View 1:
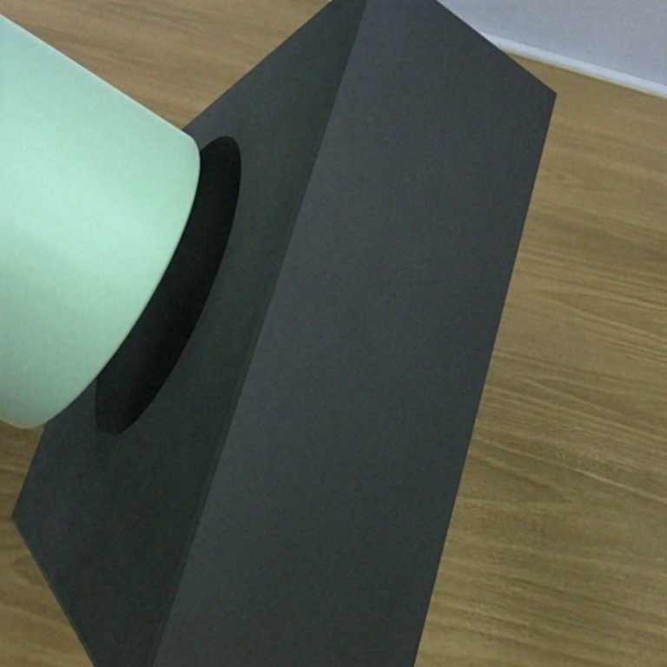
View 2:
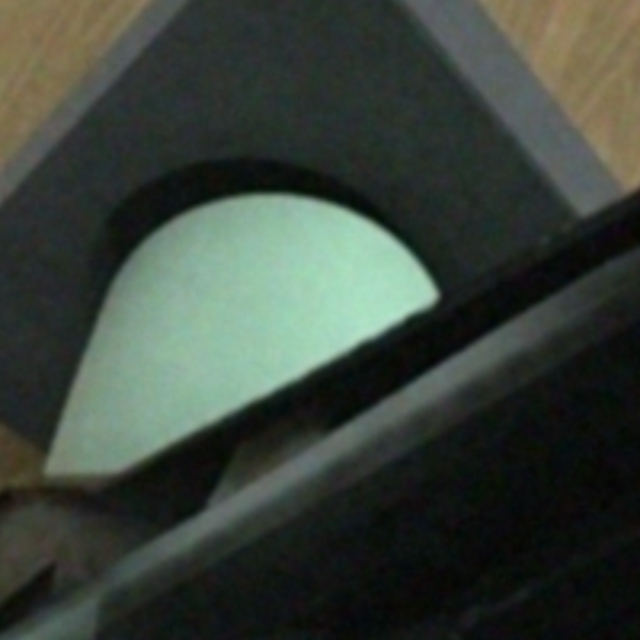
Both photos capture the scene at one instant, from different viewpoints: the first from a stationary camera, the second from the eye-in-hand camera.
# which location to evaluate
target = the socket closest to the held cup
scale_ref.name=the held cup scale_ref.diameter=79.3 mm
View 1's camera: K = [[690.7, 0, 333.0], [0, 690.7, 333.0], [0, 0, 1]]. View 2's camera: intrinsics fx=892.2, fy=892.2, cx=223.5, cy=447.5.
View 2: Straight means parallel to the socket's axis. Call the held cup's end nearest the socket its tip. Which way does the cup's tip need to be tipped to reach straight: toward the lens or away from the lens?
Toward the lens, by 9°.
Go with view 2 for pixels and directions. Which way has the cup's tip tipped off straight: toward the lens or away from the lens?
Away from the lens, by 9°.
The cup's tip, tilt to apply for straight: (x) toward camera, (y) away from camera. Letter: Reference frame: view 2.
x
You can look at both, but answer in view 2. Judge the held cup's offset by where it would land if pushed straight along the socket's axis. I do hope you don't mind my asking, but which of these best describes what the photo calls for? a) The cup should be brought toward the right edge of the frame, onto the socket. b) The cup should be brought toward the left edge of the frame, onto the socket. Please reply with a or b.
b
